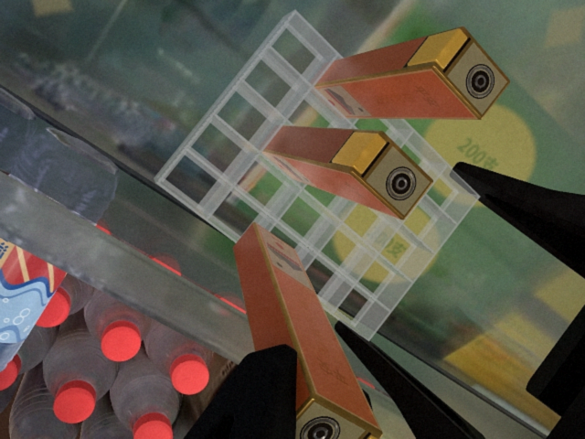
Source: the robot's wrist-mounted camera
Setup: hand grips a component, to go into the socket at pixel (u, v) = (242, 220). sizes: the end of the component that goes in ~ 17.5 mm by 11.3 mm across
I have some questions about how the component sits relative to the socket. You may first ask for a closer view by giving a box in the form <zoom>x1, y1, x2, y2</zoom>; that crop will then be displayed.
<zoom>160, 110, 410, 360</zoom>
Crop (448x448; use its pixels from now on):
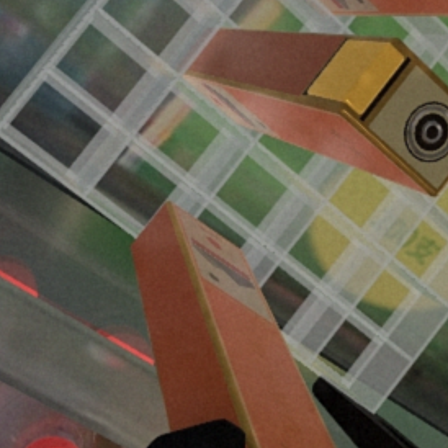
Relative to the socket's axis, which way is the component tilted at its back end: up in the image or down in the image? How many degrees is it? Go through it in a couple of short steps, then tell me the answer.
Leading end at [186, 248]
50 mm back along its center line: [242, 408]
If it were straight, that would be at [284, 343]
The difference has a component of 62.6 px down in the image
At about 7.39 px/mm, that's 62.6 / 7.39 = 8.5 mm
Its back end leans asin(8.5 / 50) = 10° that way, so its leading end points up in the image
Answer: Down, 10°
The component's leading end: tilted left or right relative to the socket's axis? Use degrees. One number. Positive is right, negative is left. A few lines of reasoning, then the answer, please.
Leading end at [186, 248]
50 mm back along its center line: [242, 408]
If it were straight, that would be at [284, 343]
The difference has a component of 39.8 px left
At about 7.48 px/mm, that's 39.8 / 7.48 = 5.3 mm
Its back end leans asin(5.3 / 50) = 6° that way, so its leading end points right
Answer: 6
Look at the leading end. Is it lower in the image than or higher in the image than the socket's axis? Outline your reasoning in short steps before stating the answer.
Leading end at [186, 248], socket at [148, 198]
Gap along the axis ≈ 11.3 mm
Pushed straight in, it lands at [171, 234]
Its miss has a component of 37.7 px down in the image
Scale that way ≈ 5.23 px/mm
Offset = 37.7 / 5.23 = 7.2 mm
Answer: Lower
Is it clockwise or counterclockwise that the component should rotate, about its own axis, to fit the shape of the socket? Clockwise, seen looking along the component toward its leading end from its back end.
Clockwise
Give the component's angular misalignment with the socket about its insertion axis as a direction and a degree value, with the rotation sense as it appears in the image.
anticlockwise 3 deg
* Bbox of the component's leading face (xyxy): [127, 197, 243, 297]
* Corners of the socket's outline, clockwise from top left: [131, 139], [206, 199], [163, 254], [86, 196]
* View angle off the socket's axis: 16°
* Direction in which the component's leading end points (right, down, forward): [-0.19, -0.36, 0.91]
